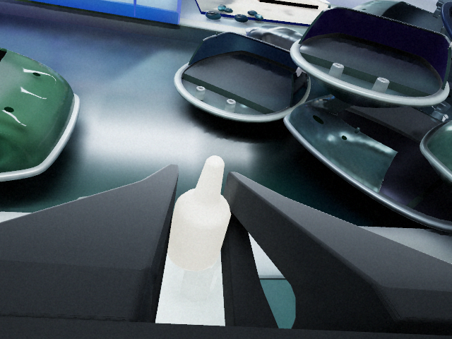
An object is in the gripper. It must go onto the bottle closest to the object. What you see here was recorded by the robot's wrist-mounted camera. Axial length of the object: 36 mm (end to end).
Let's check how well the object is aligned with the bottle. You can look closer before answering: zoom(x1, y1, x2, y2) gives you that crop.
zoom(110, 90, 320, 300)
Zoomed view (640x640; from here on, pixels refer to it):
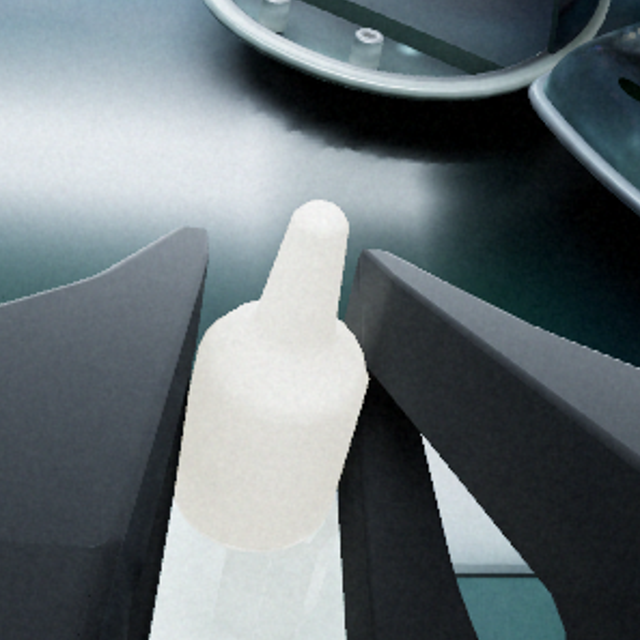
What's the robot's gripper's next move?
Shift the object 3 mm right. Then slide it straight on.
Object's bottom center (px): x=253, y=483
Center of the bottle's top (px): x=280, y=507
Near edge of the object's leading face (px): x=237, y=550
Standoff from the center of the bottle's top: 3 mm
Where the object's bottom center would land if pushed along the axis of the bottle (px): x=249, y=501
